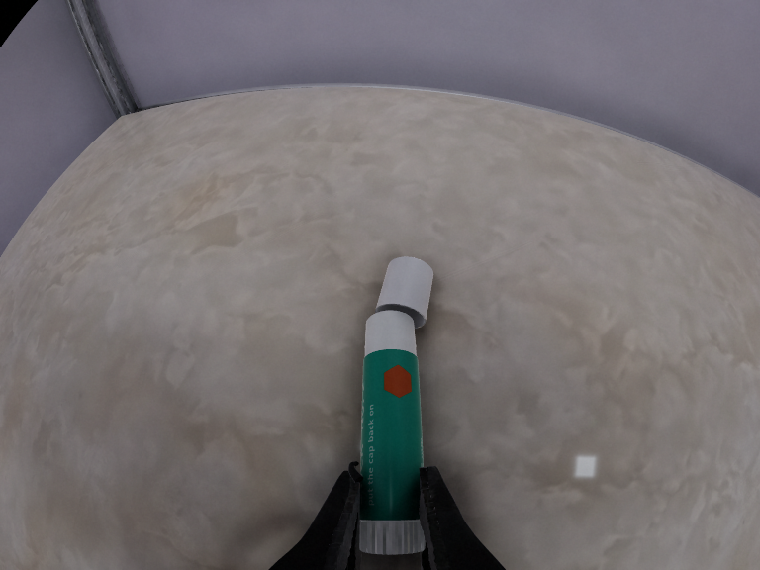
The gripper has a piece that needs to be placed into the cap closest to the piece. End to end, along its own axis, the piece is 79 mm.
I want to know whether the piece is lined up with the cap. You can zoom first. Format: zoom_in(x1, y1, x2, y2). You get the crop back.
zoom_in(270, 260, 570, 560)
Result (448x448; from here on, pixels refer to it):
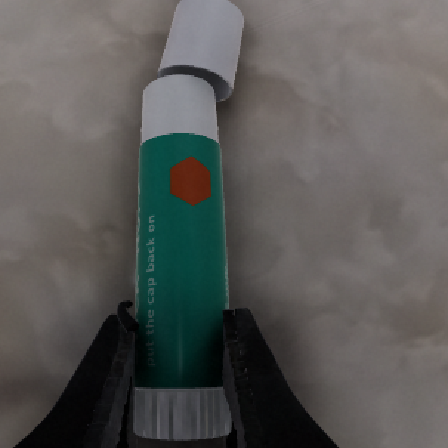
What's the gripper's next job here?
Swing the piece's tail end 13 degrees left and 8 degrees away from the camera, pivoting on its leading end. Shift the piece 3.2 mm right and 0.5 mm toward the camera. Then guide it straight in.
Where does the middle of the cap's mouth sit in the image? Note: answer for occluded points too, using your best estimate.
[194, 84]
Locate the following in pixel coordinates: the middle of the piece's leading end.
[178, 94]
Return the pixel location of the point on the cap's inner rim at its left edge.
[158, 76]
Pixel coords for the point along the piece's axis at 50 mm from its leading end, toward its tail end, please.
[181, 297]
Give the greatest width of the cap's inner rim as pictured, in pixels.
72 px
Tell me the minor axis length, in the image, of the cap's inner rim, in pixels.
32 px
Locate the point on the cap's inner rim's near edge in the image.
[198, 67]
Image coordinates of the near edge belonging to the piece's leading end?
[182, 73]
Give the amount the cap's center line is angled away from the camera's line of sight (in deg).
63 degrees
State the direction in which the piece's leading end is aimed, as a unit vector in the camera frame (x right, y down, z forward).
[0.00, -0.77, 0.63]
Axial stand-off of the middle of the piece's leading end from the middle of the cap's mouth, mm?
3.3 mm
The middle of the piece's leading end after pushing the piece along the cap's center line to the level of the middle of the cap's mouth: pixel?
[181, 82]
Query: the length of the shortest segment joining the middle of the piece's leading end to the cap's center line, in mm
3.2 mm
